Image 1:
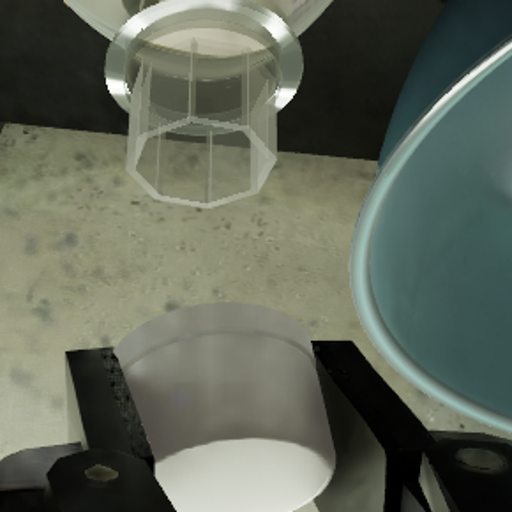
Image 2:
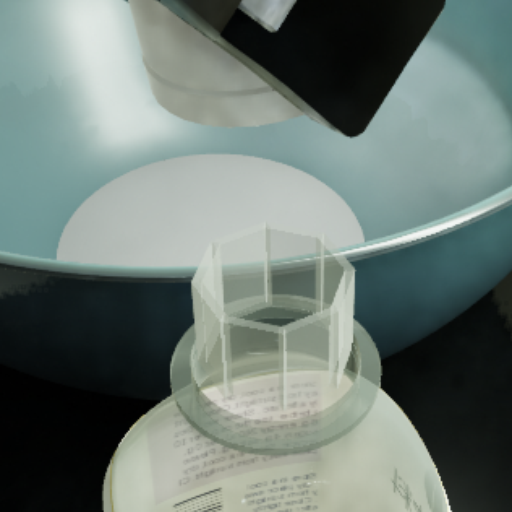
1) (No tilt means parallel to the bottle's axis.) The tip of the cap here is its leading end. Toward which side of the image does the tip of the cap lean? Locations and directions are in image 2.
Right

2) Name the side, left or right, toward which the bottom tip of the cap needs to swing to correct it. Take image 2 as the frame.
left

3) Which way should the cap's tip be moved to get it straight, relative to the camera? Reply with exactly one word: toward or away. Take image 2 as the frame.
away

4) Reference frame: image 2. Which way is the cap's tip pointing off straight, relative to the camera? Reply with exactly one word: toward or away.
toward

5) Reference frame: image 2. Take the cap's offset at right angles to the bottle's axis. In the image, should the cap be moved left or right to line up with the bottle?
Right

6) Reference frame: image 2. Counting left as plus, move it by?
-1.0 mm

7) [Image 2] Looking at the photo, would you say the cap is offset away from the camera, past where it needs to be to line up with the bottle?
Yes
